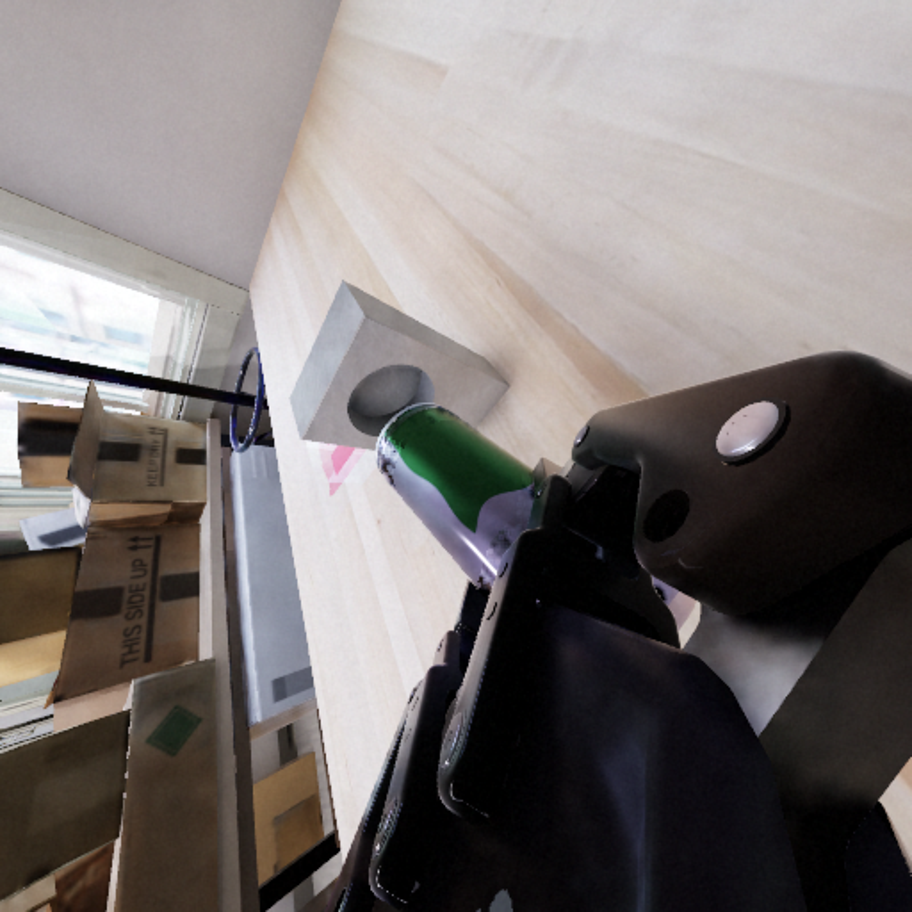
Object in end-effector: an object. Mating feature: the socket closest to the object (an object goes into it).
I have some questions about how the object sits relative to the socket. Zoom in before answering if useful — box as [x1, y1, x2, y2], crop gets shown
[230, 270, 590, 630]
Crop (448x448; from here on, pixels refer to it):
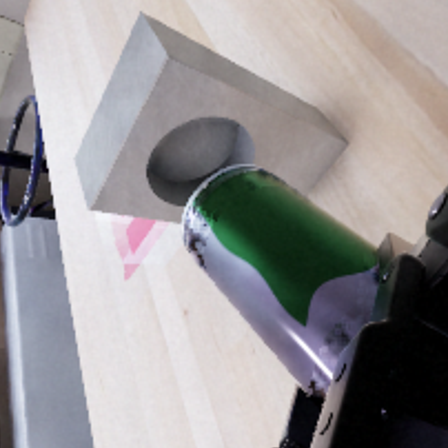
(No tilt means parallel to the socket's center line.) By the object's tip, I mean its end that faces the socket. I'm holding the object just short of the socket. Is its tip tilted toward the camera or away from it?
Away from the camera.
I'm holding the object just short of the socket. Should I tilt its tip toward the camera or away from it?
Toward the camera.
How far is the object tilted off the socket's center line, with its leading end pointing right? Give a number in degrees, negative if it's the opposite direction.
-13.4
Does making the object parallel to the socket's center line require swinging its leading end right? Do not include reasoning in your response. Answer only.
yes
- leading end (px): (232, 215)
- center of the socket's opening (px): (203, 165)
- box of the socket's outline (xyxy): [146, 116, 254, 206]
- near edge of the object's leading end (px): (208, 177)
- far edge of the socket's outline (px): (221, 198)
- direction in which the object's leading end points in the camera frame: [-0.61, -0.50, 0.61]
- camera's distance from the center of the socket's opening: 20.5 cm
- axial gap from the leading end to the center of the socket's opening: 36.5 mm
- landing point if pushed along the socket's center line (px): (204, 165)
